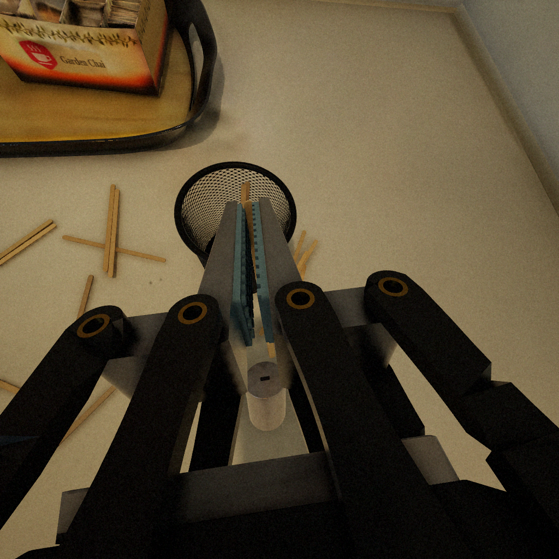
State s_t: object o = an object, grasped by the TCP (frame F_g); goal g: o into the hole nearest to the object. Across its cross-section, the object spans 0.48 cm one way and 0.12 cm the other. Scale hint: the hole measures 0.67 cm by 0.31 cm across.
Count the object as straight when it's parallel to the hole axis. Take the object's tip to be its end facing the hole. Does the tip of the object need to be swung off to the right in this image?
No.
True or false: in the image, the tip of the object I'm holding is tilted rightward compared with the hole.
True
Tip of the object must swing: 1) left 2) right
1
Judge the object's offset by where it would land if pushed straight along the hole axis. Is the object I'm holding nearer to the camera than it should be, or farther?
It's farther than it should be.
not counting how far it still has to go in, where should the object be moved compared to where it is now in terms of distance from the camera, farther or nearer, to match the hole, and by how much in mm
nearer, 8 mm
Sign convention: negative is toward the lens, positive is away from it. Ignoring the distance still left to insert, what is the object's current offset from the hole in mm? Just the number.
8
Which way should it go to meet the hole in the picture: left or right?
Left
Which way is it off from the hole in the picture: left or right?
Right
